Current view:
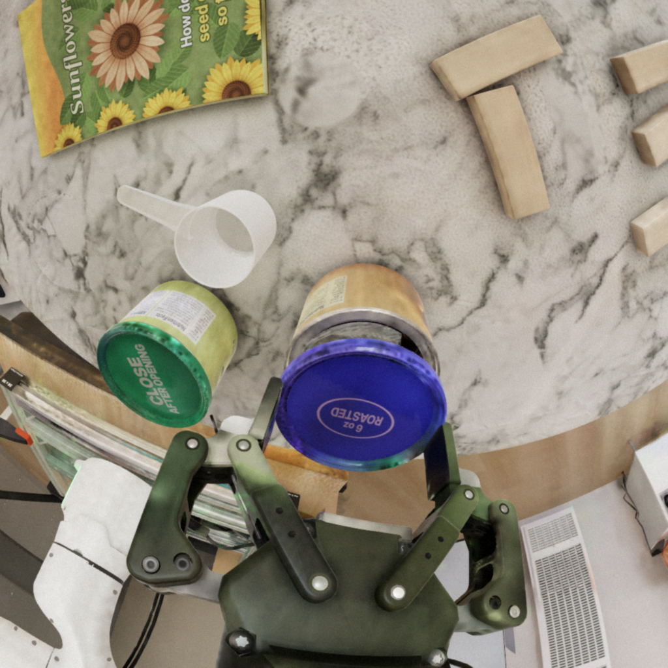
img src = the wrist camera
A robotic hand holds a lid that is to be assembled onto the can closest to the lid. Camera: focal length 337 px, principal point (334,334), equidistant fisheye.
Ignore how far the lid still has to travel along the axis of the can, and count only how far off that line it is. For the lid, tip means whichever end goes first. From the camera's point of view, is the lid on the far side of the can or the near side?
The far side
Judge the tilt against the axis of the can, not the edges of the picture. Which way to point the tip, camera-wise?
Toward the camera.
